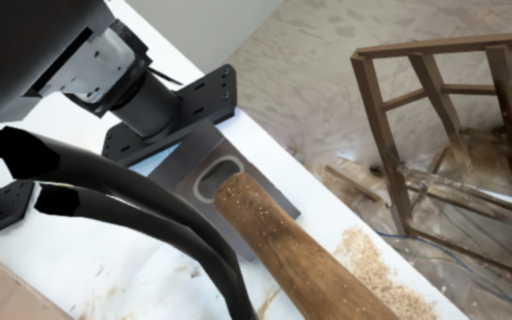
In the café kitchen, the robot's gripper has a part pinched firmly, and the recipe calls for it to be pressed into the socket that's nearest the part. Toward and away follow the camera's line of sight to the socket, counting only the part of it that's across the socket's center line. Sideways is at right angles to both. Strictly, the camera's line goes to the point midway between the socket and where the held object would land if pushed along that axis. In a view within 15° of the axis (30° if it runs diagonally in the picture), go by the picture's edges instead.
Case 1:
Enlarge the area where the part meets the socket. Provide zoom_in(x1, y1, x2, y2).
zoom_in(70, 50, 340, 320)
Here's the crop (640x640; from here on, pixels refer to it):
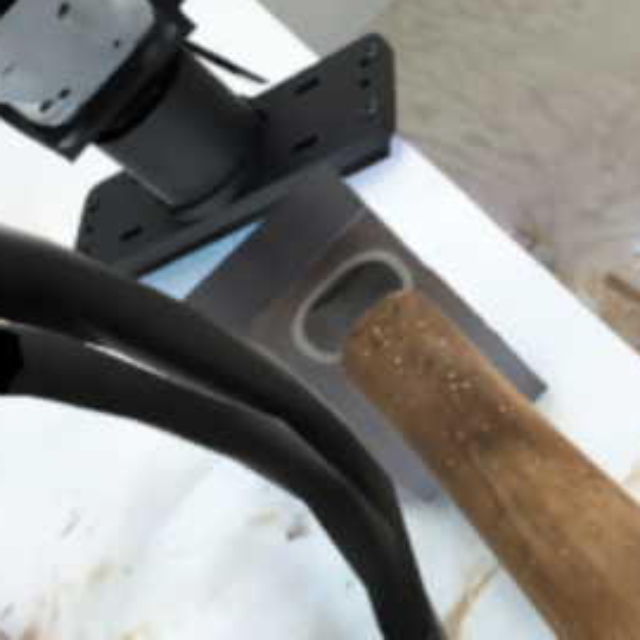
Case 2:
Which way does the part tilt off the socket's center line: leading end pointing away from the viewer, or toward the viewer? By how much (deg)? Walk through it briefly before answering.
Leading end at [381, 333]
50 mm back along its center line: [468, 428]
If it were straight, that would be at [473, 449]
The difference has a component of 18.3 px toward the viewer
At about 2.72 px/mm, that's 18.3 / 2.72 = 6.7 mm
Its tail end leans asin(6.7 / 50) = 8° that way, so its leading end points away from the viewer
So: away, 8 deg
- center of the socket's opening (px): [353, 307]
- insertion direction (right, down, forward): [-0.47, -0.49, 0.73]
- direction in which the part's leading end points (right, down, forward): [-0.45, -0.38, 0.81]
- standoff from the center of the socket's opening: 17.2 mm
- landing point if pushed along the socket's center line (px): [355, 300]
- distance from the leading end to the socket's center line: 2.4 mm
